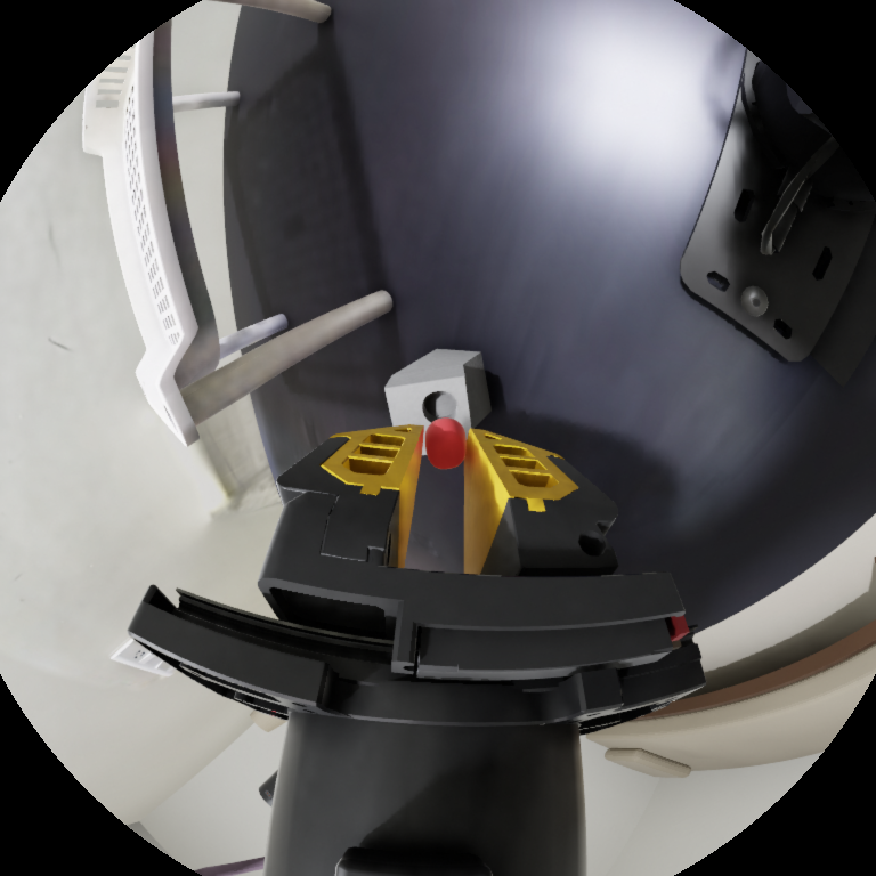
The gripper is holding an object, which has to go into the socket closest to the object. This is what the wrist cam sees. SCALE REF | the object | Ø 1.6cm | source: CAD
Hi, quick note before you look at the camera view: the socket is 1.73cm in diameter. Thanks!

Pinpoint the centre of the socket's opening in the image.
[440, 408]
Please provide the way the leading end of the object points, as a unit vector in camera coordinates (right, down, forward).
[0.01, -0.39, 0.92]
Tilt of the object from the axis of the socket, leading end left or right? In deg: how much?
left, 1 degree
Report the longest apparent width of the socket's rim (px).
36 px
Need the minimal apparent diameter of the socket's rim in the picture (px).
33 px
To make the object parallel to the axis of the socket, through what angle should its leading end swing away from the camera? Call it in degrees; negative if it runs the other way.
-2
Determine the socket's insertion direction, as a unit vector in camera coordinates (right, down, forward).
[0.03, -0.42, 0.91]
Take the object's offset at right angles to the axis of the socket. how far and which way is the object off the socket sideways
3 mm right
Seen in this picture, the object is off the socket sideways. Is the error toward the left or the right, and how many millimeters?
Toward the right, 3 mm
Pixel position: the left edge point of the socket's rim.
[421, 407]
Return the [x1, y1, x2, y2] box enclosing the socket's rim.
[422, 391, 457, 424]
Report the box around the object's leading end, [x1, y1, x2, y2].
[425, 417, 465, 454]
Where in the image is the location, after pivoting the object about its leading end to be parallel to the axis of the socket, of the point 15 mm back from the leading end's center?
[445, 453]
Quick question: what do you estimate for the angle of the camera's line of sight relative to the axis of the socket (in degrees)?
20 degrees
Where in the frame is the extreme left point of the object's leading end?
[425, 435]
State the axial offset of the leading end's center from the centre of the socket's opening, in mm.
34 mm
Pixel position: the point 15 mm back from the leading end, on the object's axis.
[445, 452]
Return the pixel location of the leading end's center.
[445, 436]
